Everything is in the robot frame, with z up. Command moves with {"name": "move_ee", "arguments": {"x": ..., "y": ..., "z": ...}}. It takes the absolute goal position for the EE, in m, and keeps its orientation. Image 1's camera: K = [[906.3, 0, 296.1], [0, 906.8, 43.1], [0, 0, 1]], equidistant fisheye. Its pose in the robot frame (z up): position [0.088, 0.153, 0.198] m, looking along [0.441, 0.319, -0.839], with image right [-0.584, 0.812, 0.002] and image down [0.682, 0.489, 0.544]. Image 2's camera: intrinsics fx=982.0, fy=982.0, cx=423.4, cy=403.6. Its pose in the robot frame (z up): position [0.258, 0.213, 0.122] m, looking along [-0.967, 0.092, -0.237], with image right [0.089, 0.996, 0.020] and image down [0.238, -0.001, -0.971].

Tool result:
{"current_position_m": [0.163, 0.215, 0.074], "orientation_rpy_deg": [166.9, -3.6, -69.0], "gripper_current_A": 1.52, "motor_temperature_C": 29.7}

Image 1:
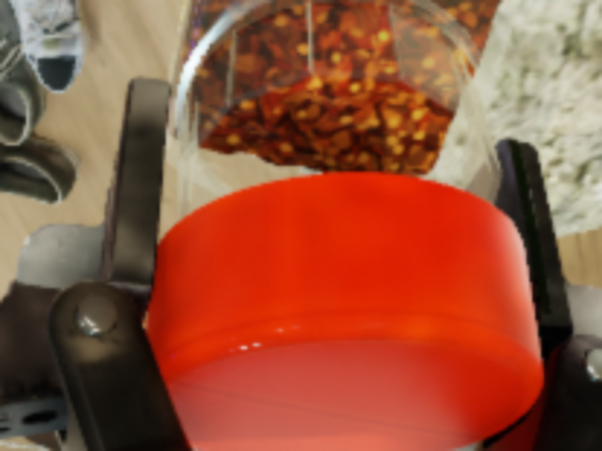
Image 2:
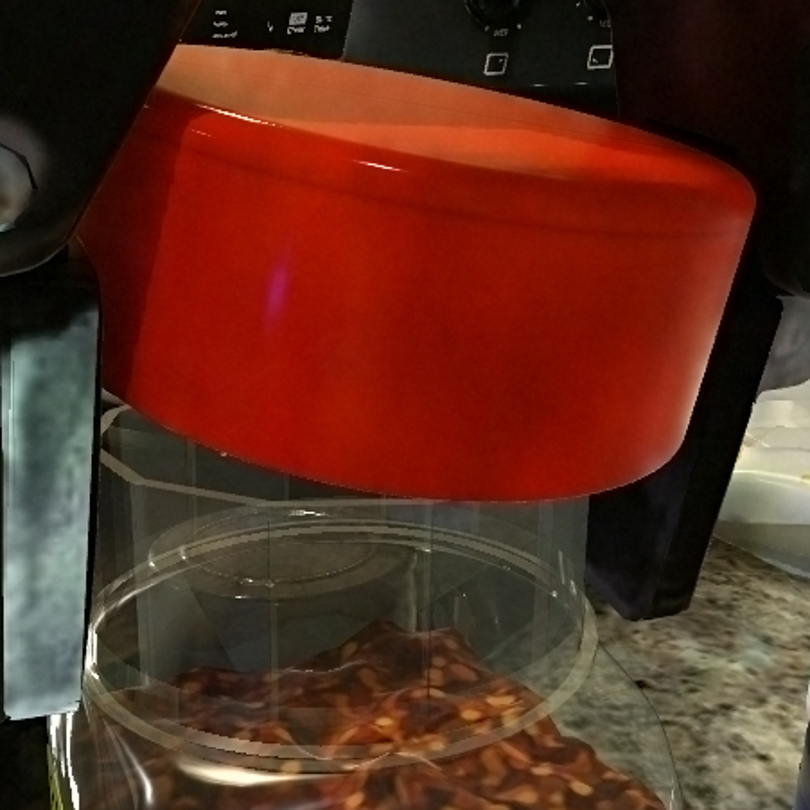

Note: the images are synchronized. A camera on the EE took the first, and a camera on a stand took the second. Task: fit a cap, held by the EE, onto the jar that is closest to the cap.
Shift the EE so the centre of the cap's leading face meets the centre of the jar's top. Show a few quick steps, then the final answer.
Now at [0.163, 0.215, 0.074]
Move by [-0.006, -0.004, -0.009]
x: 0.163 - 0.006 = 0.157
y: 0.215 - 0.004 = 0.211
z: 0.074 - 0.009 = 0.065
=> {"name": "move_ee", "arguments": {"x": 0.157, "y": 0.211, "z": 0.065}}
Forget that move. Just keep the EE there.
{"name": "move_ee", "arguments": {"x": 0.163, "y": 0.215, "z": 0.074}}
